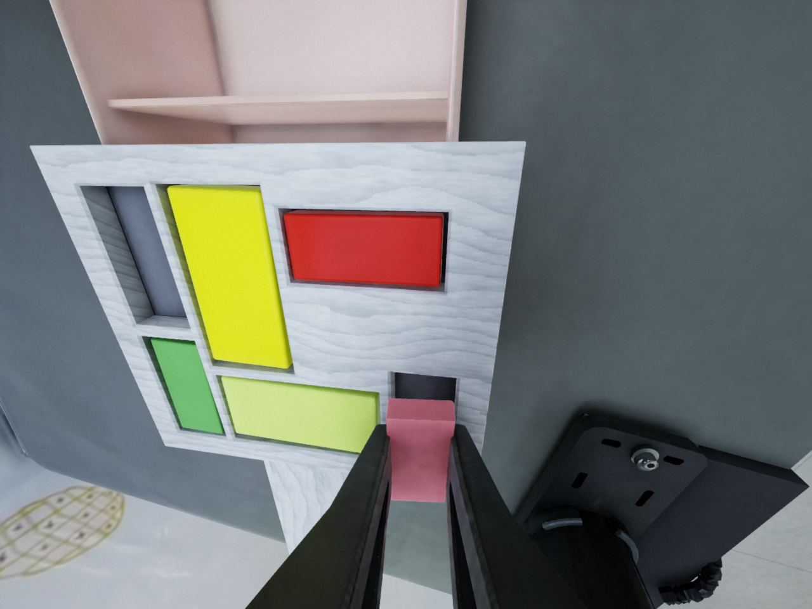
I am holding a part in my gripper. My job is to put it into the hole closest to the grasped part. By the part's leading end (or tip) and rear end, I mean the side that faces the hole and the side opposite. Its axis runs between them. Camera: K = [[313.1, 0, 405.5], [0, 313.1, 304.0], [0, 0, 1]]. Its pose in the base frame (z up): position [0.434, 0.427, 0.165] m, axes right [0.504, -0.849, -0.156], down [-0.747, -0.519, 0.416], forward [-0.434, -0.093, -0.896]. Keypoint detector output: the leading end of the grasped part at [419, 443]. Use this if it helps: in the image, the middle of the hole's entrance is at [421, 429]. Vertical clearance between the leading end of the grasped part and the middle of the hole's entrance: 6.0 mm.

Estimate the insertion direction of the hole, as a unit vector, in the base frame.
[0.00, 0.00, -1.00]

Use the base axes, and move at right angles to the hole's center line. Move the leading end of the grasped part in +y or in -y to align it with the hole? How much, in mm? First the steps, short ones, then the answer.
Move right ≈ 0.2 mm, along [0.44, -0.90, 0.00]
Move away from the camera ≈ 0.1 mm, along [-0.90, -0.44, 0.00]
y: 0.2 × -0.9 + 0.1 × -0.44 = -0.2 mm
=> -y, 0.2 mm

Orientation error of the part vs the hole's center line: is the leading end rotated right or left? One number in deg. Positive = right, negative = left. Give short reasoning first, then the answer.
Leading end at [419, 443]
10 mm back along its center line: [418, 473]
If it were straight, that would be at [415, 471]
The difference has a component of 4.0 px right
At about 3.37 px/mm, that's 4.0 / 3.37 = 1.2 mm
Its rear end leans asin(1.2 / 10) = 7° that way, so its leading end points left
=> -7

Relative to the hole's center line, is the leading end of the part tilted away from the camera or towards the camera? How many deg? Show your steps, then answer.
Leading end at [419, 443]
10 mm back along its center line: [418, 473]
If it were straight, that would be at [415, 471]
The difference has a component of 2.5 px away from the camera
At about 2.25 px/mm, that's 2.5 / 2.25 = 1.1 mm
Its rear end leans asin(1.1 / 10) = 6° that way, so its leading end points towards the camera
=> Towards, 6°

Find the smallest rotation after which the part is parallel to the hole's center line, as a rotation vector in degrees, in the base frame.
[-9, 3, 0]

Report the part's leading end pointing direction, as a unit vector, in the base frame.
[0.05, 0.15, -0.99]

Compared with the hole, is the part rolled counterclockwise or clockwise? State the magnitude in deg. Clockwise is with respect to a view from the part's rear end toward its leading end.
Clockwise, 1°
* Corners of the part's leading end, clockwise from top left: [388, 396], [453, 399], [444, 481], [391, 479]
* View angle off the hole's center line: 47°
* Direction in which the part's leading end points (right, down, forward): [0.05, -0.53, 0.85]
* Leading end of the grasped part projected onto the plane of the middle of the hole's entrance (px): [421, 429]
